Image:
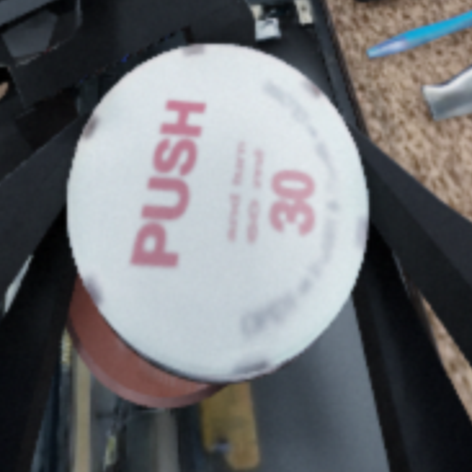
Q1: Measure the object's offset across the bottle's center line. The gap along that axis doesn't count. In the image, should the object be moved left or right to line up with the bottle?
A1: Left
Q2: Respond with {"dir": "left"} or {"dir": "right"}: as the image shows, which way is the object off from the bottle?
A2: {"dir": "right"}
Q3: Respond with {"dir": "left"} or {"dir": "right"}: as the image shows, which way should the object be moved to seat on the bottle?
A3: {"dir": "left"}
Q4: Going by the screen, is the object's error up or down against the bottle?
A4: The error is up on the screen.
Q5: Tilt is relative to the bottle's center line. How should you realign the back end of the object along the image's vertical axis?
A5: Tilt it down
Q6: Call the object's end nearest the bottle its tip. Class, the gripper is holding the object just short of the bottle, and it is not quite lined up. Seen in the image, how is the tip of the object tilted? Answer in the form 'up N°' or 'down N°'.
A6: down 8.3°
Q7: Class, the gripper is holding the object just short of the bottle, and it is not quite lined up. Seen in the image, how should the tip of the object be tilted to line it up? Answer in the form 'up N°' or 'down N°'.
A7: up 8.3°
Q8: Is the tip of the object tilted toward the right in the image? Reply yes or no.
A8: no
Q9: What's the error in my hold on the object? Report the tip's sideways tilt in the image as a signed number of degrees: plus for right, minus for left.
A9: -6.2°
